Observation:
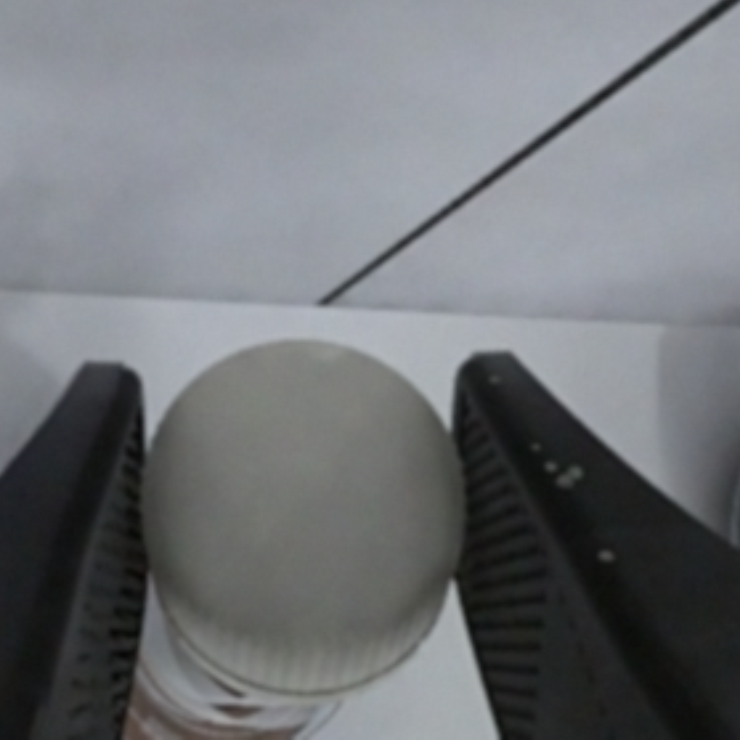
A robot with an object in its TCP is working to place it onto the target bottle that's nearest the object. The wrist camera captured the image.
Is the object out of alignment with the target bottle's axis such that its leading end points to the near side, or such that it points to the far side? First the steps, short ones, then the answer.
Leading end at [299, 541]
10 mm back along its center line: [301, 501]
If it were straight, that would be at [335, 531]
The difference has a component of 23.4 px to the near side
At about 9.42 px/mm, that's 23.4 / 9.42 = 2.5 mm
Its tail end leans asin(2.5 / 10) = 14° that way, so its leading end points to the far side
Final answer: far side
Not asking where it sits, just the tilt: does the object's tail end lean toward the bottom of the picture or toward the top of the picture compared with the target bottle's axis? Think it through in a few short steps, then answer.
Leading end at [299, 541]
10 mm back along its center line: [301, 501]
If it were straight, that would be at [335, 531]
The difference has a component of 36.4 px toward the top of the picture
At about 10.84 px/mm, that's 36.4 / 10.84 = 3.4 mm
Its tail end leans asin(3.4 / 10) = 20° that way, so its leading end points toward the bottom of the picture
Final answer: up
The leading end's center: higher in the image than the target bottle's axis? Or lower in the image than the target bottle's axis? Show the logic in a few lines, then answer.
Leading end at [299, 541], target bottle at [272, 598]
Gap along the axis ≈ 9.5 mm
Pushed straight on, it lands at [269, 549]
Its miss has a component of 48.5 px toward the top of the picture
Scale that way ≈ 9.71 px/mm
Offset = 48.5 / 9.71 = 5.0 mm
Final answer: higher
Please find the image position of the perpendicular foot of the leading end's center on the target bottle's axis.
[303, 593]
